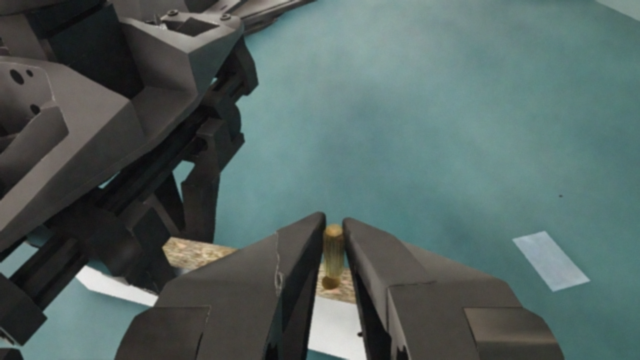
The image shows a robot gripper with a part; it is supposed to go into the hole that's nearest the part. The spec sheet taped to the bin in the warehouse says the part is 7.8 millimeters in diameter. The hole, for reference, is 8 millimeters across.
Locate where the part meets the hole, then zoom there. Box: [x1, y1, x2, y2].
[270, 220, 380, 330]
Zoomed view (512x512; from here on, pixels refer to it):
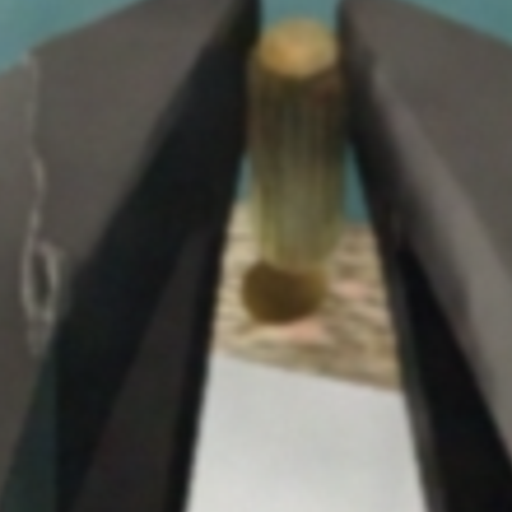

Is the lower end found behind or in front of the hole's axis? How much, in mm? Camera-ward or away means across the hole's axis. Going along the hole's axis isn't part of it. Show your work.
Lower end at x=296, y=244, hole at x=284, y=287
Gap along the axis ≈ 7.8 mm
Pushed straight in, it lands at x=319, y=298
Its miss has a component of 24.8 px toward the viewer
Scale that way ≈ 9.38 px/mm
Offset = 24.8 / 9.38 = 2.6 mm
So: 2.6 mm in front

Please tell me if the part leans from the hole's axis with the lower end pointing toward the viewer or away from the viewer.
away

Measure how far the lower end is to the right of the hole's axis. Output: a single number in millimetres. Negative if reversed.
2.4

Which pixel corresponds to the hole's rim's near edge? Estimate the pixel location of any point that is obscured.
x=299, y=322

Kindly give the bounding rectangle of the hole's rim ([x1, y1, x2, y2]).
[239, 248, 329, 326]

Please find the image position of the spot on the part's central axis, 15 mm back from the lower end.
x=297, y=128

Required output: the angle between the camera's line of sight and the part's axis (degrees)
36

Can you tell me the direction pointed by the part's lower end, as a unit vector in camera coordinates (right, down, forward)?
[0.01, 0.74, 0.67]

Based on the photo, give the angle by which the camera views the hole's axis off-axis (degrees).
38

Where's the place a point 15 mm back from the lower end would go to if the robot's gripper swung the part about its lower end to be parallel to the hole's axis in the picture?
x=248, y=130
